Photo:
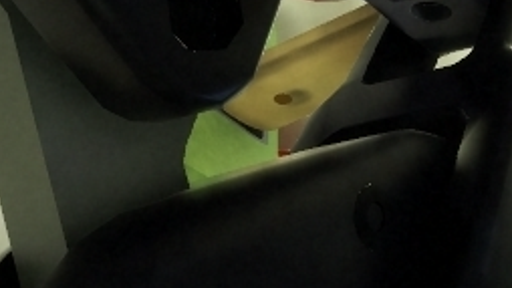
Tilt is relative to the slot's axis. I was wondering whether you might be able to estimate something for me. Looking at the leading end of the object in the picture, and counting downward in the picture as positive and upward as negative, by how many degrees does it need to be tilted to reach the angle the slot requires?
+1.6°
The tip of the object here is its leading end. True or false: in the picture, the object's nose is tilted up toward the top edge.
True
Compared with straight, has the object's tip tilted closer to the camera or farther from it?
Farther from the camera.
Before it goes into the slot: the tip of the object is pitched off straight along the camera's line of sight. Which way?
Away from the lens
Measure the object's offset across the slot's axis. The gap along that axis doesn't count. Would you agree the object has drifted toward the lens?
Yes
